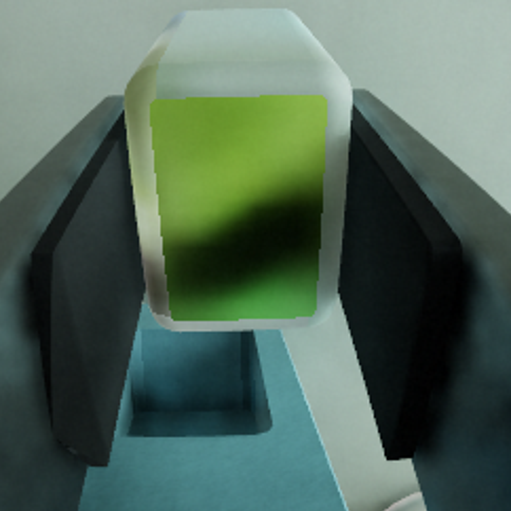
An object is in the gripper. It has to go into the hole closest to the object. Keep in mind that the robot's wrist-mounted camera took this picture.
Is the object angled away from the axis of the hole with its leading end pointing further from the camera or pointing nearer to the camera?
further
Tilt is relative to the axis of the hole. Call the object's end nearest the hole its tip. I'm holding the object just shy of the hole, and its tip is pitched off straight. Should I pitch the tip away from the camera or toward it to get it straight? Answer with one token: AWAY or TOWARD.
TOWARD
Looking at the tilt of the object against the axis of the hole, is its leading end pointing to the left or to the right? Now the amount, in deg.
right, 1°
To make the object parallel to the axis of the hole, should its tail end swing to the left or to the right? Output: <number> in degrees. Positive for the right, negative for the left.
1
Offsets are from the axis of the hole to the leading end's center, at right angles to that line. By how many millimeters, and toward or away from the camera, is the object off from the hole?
5.1 mm toward the camera.
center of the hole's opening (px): (182, 369)
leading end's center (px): (240, 241)
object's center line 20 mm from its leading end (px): (237, 151)
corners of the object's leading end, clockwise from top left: (183, 183), (292, 180), (328, 332), (159, 337)
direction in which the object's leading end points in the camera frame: [0.02, 0.88, 0.47]
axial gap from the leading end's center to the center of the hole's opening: 29.6 mm
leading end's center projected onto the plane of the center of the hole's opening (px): (243, 376)
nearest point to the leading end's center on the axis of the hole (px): (176, 240)
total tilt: 23°
